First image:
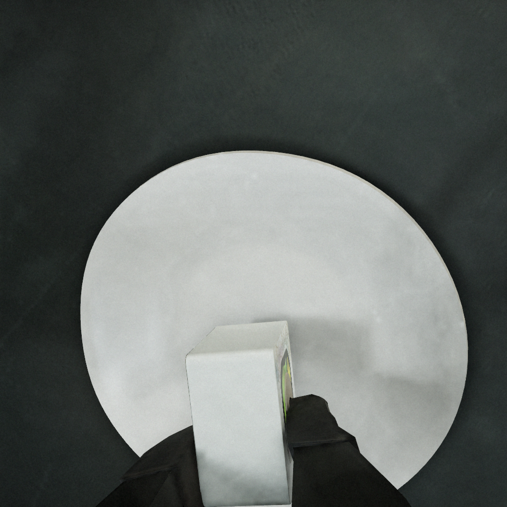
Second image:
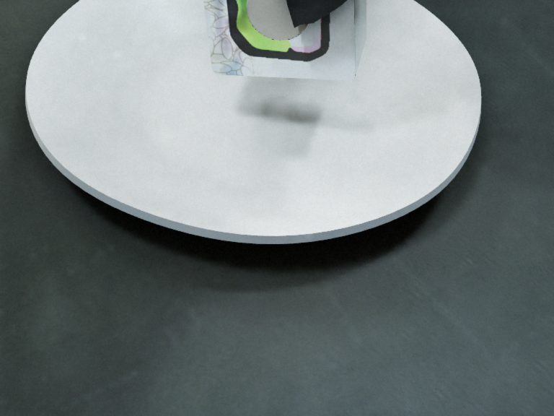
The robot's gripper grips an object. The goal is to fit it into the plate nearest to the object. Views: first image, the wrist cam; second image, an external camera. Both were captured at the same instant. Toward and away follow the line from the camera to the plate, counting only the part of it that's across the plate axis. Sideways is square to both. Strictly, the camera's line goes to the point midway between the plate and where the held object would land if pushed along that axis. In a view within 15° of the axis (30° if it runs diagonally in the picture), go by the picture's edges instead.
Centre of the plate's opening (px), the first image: (255, 350)
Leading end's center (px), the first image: (258, 383)
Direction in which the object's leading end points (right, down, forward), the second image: [0.07, 0.80, 0.60]
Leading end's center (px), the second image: (291, 58)
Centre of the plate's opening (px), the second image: (257, 71)
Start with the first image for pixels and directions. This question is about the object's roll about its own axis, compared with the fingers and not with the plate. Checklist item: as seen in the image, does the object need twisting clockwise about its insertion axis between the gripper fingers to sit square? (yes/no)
No
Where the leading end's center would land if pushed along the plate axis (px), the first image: (262, 375)
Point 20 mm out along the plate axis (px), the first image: (237, 379)
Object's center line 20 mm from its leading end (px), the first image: (248, 406)
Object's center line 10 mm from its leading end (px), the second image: (288, 23)
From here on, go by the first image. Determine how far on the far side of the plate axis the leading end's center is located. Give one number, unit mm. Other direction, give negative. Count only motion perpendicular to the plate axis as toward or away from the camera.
6
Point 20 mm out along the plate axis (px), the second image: (261, 7)
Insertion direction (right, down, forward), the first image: [0.24, -0.24, 0.94]
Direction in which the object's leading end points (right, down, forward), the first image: [0.15, -0.07, 0.99]
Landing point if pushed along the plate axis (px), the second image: (289, 74)
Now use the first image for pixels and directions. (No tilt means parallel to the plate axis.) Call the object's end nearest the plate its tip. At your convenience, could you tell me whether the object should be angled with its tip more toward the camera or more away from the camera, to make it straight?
Toward
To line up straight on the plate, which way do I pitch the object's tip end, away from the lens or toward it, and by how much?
Toward the lens, 11°
